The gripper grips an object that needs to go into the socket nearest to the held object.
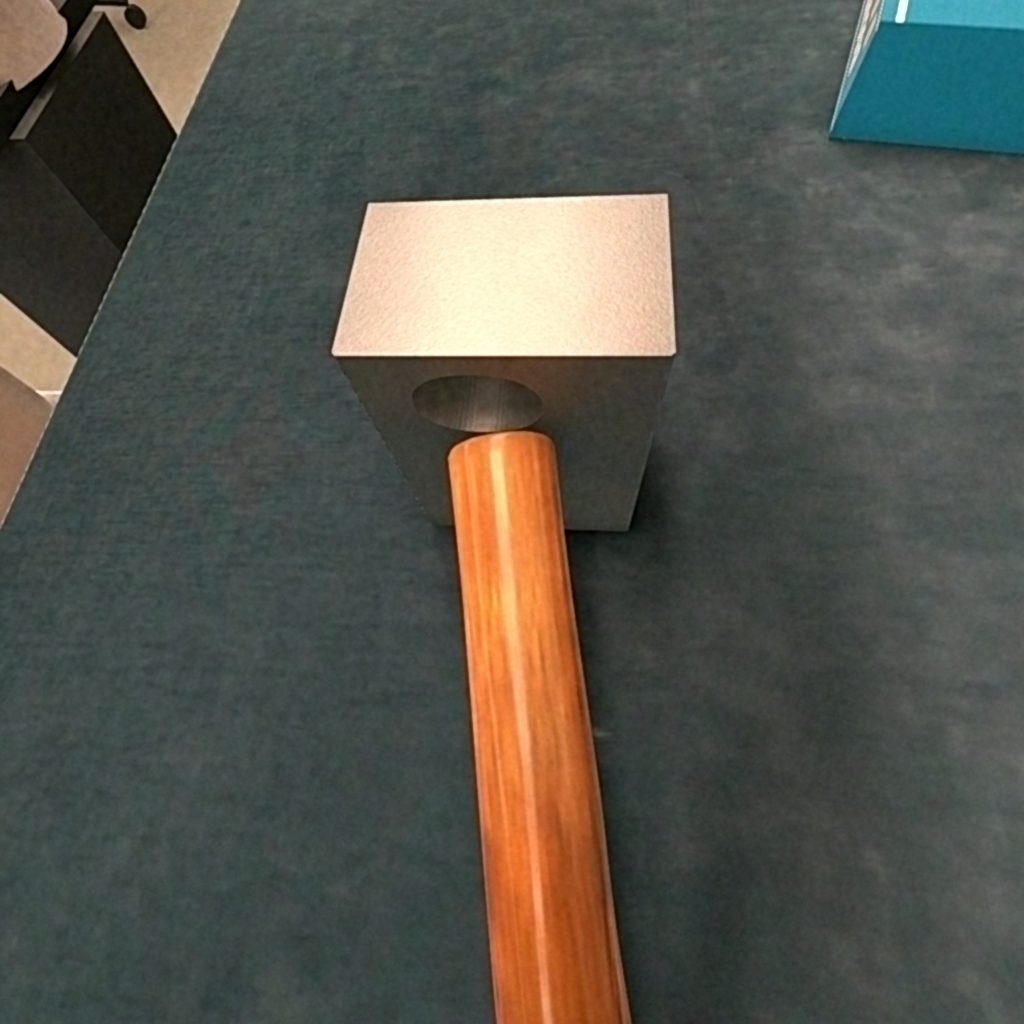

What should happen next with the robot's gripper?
Swing the object's back end 11 degrees to the left and 3 degrees toward the viewer, pivoting on its leading end. Shift the object 7.2 mm to the left and 8.5 mm toward the viewer. Then guide it straight in.
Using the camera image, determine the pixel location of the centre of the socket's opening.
[477, 405]
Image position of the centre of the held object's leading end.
[500, 447]
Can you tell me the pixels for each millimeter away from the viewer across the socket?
2.2
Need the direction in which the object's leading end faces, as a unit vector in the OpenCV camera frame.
[-0.12, -0.94, 0.33]
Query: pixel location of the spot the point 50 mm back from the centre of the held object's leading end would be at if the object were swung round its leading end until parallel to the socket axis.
[483, 634]
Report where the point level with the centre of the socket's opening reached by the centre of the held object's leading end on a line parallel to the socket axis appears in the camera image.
[502, 426]
